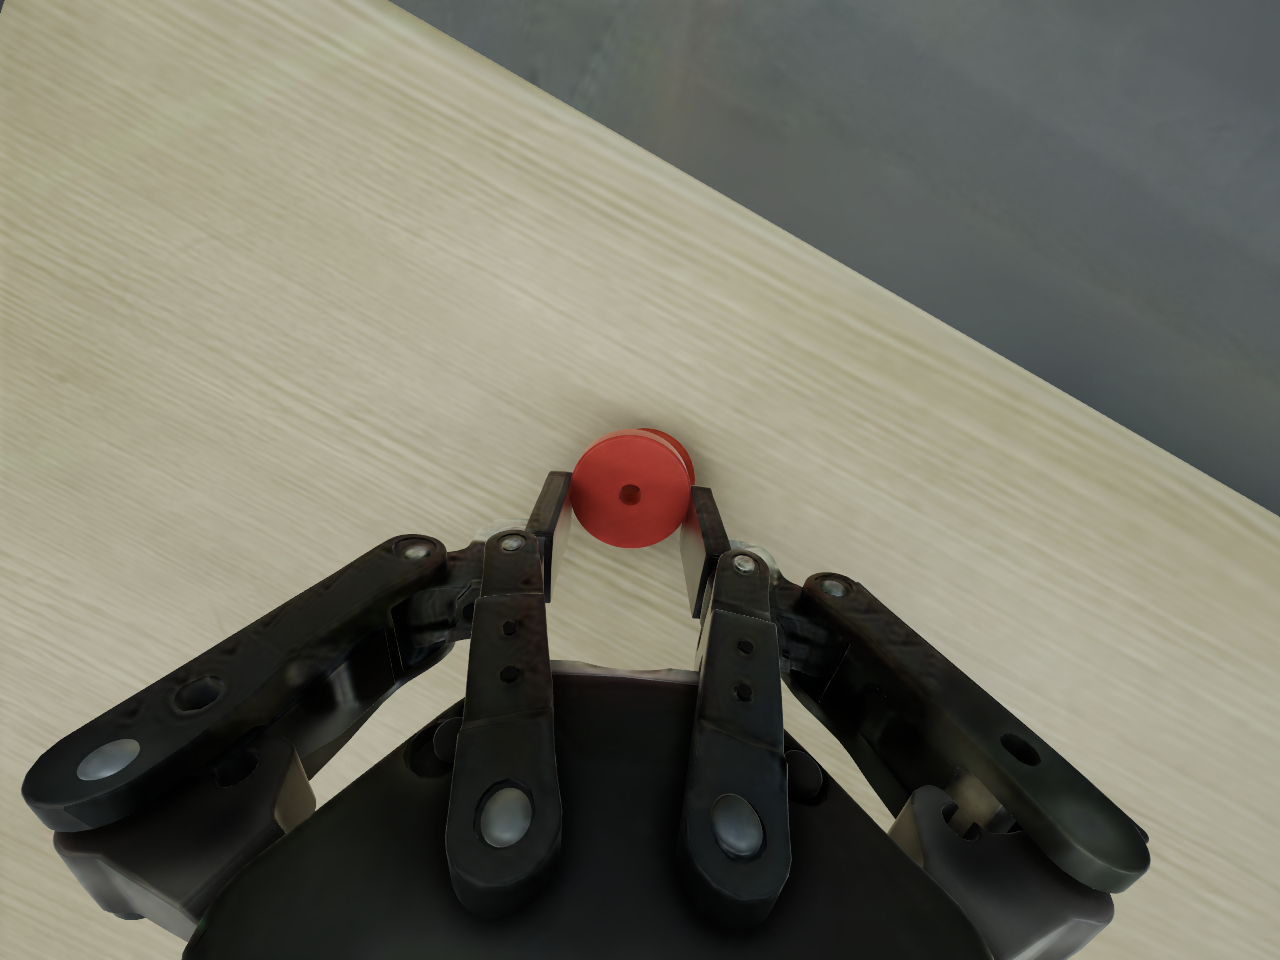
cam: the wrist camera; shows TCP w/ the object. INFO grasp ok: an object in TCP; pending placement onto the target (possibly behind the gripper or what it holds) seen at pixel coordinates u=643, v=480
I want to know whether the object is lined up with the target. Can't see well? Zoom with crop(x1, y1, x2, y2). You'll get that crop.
crop(540, 370, 750, 580)
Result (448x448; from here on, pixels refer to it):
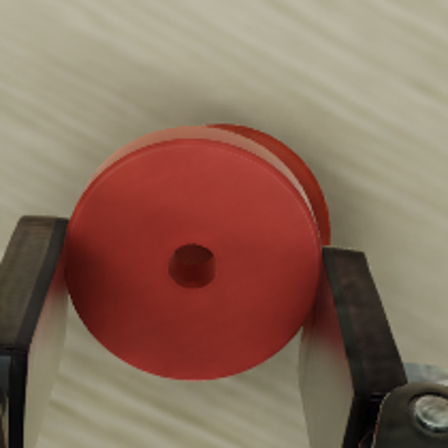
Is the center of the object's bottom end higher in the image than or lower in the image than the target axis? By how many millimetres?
0.5 mm higher
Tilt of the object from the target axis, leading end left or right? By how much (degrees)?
2° left
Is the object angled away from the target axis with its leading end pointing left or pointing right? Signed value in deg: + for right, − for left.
-2
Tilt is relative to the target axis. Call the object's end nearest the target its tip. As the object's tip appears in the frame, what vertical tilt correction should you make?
Tip tilted down
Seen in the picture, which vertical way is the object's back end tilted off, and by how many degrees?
Down, 12°
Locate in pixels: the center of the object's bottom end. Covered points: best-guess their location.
x=194, y=244
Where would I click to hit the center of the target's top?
x=220, y=234
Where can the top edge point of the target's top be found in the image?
x=220, y=122
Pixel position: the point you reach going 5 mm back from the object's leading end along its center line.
x=193, y=255
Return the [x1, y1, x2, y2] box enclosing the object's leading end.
[71, 124, 316, 354]
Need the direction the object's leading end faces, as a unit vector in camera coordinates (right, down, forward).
[0.00, -0.31, 0.95]
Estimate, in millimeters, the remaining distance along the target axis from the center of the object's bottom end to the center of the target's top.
Unclear from nearly end-on: probably 6 to 24 mm. A side view would help.
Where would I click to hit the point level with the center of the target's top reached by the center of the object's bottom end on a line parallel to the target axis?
x=199, y=231
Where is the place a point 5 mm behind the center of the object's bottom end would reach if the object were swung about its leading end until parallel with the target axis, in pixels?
x=192, y=248
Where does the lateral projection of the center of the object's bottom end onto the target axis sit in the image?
x=217, y=247
